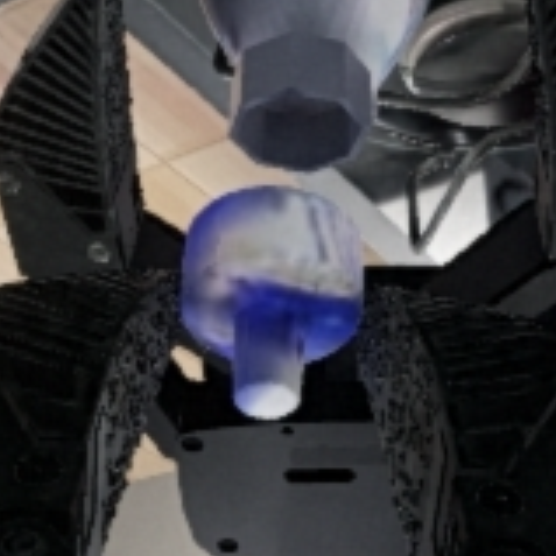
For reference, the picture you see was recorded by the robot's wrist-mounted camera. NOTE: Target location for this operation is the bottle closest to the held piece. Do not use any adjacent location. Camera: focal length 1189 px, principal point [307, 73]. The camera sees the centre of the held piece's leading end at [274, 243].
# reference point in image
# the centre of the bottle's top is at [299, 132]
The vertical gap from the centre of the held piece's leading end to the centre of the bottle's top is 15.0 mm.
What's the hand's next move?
Swing the held piece's tail end 9.3 degrees further from the camera, pivoting on its leading end. Move the held piece 0.4 cm to the right and 1.1 cm nearer to the camera. Then slide it straight on.

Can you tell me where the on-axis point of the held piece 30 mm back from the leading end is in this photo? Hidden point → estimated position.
[266, 396]

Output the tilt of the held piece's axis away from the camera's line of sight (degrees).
49.9 degrees

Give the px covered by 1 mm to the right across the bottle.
5.9

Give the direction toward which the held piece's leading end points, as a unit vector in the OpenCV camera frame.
[0.02, -0.66, 0.75]

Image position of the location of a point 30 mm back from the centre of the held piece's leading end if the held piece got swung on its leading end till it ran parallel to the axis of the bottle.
[267, 411]

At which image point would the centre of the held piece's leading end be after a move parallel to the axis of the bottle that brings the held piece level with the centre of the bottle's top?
[276, 170]
